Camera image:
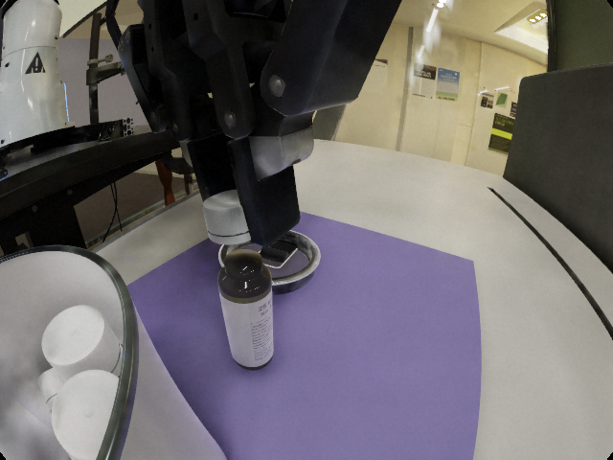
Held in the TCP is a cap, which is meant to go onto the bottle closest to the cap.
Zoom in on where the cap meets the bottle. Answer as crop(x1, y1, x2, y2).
crop(180, 180, 310, 310)
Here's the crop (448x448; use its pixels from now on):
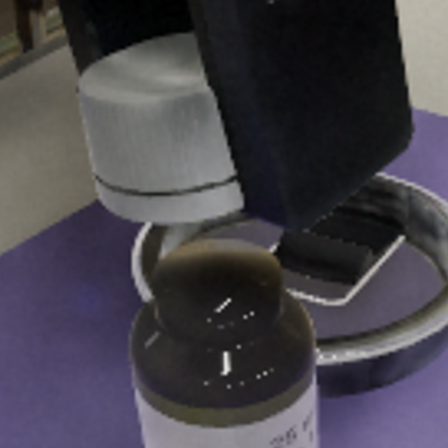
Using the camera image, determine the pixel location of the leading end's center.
[194, 176]
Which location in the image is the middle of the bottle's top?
[216, 273]
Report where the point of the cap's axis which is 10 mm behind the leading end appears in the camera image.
[178, 91]
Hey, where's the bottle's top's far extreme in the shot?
[213, 238]
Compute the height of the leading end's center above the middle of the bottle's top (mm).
14.7 mm
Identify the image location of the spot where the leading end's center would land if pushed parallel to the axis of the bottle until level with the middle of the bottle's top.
[202, 286]
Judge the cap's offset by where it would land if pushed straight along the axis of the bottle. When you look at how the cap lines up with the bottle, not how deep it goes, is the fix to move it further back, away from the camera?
Yes
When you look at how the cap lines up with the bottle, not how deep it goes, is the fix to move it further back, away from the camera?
Yes
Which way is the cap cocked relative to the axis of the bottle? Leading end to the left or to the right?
Right
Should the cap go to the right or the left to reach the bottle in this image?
The right
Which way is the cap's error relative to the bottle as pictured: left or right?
Left
